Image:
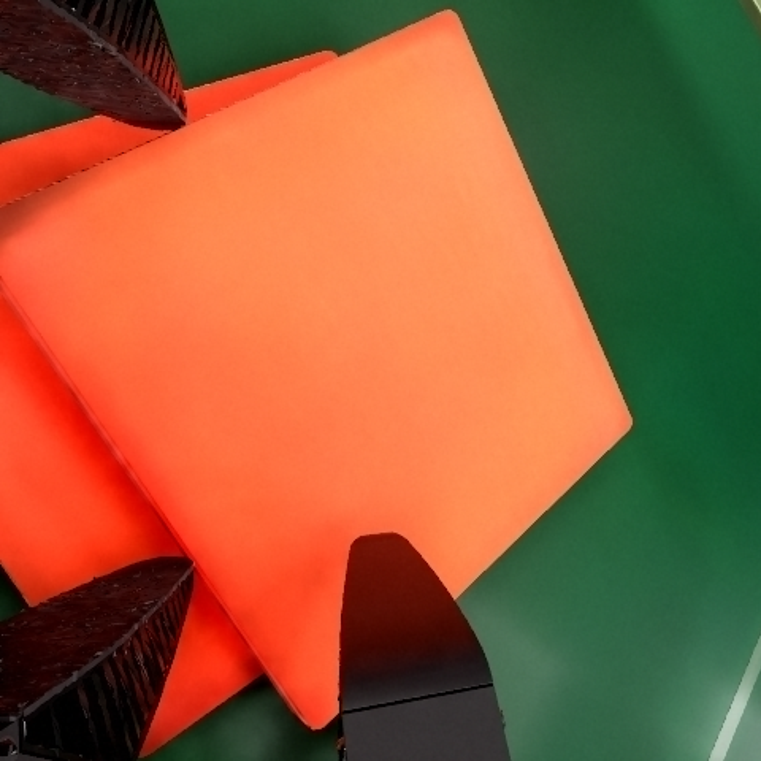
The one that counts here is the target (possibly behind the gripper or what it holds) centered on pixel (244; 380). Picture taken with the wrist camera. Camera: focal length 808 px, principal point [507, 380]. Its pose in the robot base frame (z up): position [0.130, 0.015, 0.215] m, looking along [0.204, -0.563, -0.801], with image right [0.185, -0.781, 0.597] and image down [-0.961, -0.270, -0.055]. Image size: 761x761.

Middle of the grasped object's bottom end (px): [365, 354]
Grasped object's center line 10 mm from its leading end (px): [384, 355]
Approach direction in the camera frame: [-0.60, 0.05, 0.80]
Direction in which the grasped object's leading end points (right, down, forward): [-0.62, -0.06, 0.78]
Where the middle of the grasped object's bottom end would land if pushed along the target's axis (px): [347, 357]

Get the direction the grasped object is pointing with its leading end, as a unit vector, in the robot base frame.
[0.10, 0.06, -0.99]

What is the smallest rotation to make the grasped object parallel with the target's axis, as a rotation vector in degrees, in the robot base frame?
[-4, 6, 0]

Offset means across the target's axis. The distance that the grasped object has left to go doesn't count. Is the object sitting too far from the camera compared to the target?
Yes

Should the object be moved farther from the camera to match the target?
No

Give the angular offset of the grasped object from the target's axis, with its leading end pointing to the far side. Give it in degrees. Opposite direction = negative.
-0.8

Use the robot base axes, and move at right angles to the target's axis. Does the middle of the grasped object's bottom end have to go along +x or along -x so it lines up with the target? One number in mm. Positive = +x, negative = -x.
-13.7

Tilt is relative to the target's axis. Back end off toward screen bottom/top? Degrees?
Toward screen bottom, 6.6°

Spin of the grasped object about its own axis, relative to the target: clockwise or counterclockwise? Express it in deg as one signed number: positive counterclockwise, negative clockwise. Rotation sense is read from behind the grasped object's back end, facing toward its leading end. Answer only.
6.7

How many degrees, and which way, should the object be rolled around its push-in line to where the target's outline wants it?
6.7° clockwise.
